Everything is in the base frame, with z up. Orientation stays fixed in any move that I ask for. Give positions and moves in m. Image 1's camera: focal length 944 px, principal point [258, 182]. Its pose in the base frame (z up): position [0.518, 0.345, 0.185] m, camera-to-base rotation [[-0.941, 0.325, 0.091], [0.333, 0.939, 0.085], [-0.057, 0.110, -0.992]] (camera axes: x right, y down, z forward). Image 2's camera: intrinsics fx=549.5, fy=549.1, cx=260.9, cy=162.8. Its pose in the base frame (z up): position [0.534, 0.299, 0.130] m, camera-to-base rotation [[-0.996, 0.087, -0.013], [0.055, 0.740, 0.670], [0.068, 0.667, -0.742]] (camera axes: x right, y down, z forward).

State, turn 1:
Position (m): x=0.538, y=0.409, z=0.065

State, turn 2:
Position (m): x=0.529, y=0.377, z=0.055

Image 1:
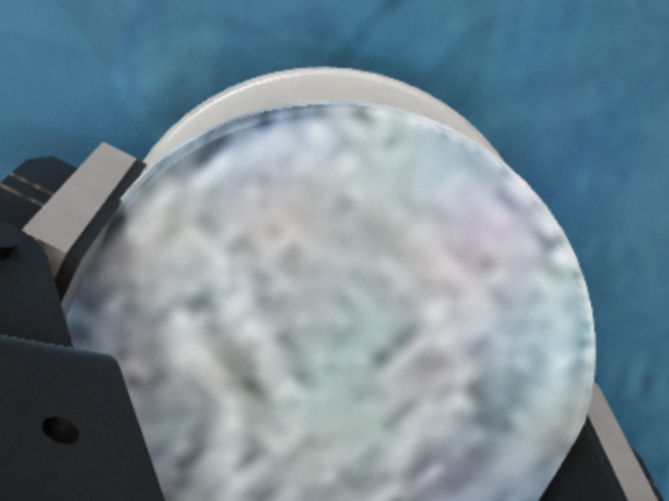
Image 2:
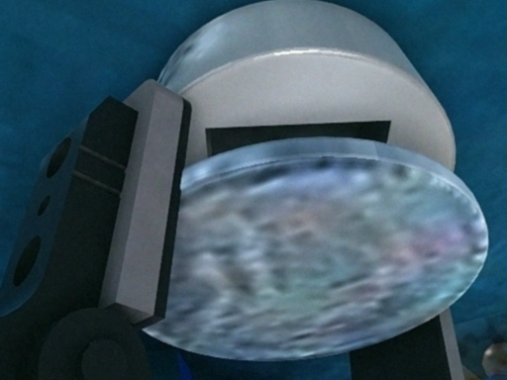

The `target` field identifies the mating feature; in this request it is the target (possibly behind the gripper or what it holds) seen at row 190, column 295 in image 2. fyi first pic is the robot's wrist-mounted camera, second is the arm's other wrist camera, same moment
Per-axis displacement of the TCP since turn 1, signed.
x=-0.009, y=-0.032, z=-0.010
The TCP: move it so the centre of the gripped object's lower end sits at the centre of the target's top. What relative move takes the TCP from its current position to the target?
x=-0.001, y=-0.006, z=-0.012
